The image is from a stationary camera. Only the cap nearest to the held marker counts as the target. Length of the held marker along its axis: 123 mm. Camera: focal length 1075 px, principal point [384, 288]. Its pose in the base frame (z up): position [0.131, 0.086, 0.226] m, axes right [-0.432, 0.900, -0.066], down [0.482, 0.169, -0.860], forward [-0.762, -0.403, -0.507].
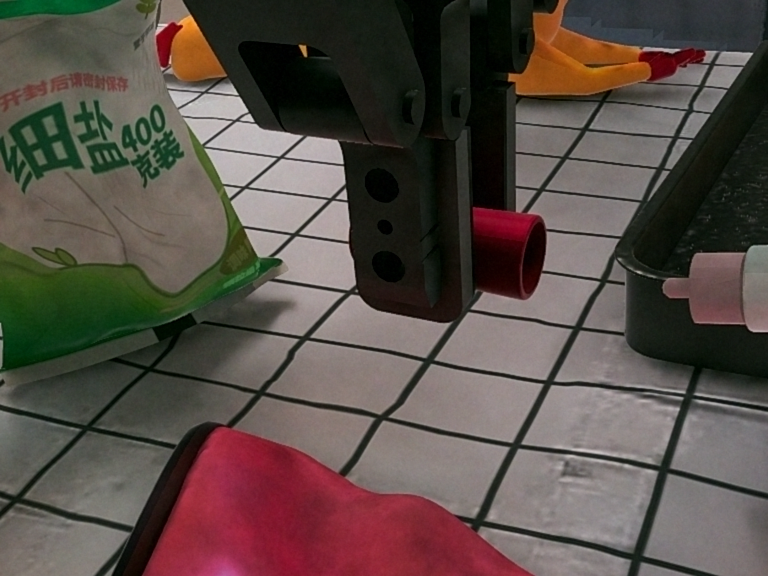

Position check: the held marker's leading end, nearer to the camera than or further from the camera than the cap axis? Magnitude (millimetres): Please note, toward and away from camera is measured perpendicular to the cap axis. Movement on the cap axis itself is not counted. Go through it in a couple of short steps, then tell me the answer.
Leading end at [663, 287], cap at [534, 258]
Gap along the axis ≈ 24.1 mm
Pushed straight in, it lands at [536, 266]
Its miss has a component of 3.7 px further from the camera
Scale that way ≈ 1.47 px/mm
Offset = 3.7 / 1.47 = 2.5 mm
Final answer: Further, 2.5 mm
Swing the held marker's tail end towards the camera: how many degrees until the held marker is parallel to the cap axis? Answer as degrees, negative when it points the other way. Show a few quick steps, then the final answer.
If it were straight, the held marker would be seen about 81° from end-on
It's seen about 76° from end-on
Its tail end leans 81 - 76 = 5° nearer to the camera, so its leading end points further from the camera
Final answer: -5
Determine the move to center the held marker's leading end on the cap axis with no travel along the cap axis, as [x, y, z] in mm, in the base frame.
[1.4, 0.0, 2.5]
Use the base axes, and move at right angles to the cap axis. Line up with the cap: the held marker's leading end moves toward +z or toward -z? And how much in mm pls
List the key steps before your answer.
Move toward the bottom of the picture ≈ -1.4 mm, along [0.51, 0.00, -0.86]
Move further from the camera ≈ -2.5 mm, along [-0.86, 0.00, -0.51]
z: -1.4 × -0.86 + -2.5 × -0.51 = 2.5 mm
Final answer: +z, 2.5 mm
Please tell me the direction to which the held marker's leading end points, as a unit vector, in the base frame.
[0.00, -0.98, -0.18]
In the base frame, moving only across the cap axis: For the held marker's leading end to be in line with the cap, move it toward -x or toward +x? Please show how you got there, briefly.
Move toward the bottom of the picture ≈ -1.4 mm, along [0.51, 0.00, -0.86]
Move further from the camera ≈ -2.5 mm, along [-0.86, 0.00, -0.51]
x: -1.4 × 0.51 + -2.5 × -0.86 = 1.4 mm
Final answer: +x
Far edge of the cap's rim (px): [543, 260]
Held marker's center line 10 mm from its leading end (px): [719, 288]
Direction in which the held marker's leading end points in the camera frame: [-0.88, -0.01, 0.48]
